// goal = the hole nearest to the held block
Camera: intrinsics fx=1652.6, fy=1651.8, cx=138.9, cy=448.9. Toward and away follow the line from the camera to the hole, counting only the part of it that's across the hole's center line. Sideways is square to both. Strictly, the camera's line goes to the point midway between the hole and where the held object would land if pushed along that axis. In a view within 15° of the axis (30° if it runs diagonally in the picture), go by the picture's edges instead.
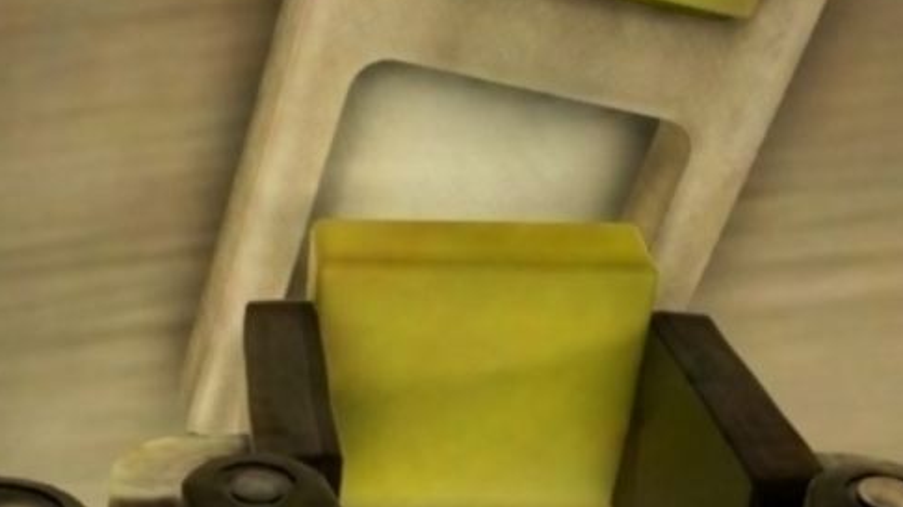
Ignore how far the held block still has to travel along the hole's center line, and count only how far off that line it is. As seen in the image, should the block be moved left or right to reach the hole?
Right
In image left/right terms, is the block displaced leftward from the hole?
Yes
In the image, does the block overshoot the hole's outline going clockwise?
No.
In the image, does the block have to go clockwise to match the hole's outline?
Yes.
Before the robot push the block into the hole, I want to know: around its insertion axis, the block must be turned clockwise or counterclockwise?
Clockwise
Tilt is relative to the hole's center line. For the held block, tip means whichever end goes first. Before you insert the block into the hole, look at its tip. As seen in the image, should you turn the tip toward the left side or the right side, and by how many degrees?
The left side, 2 degrees
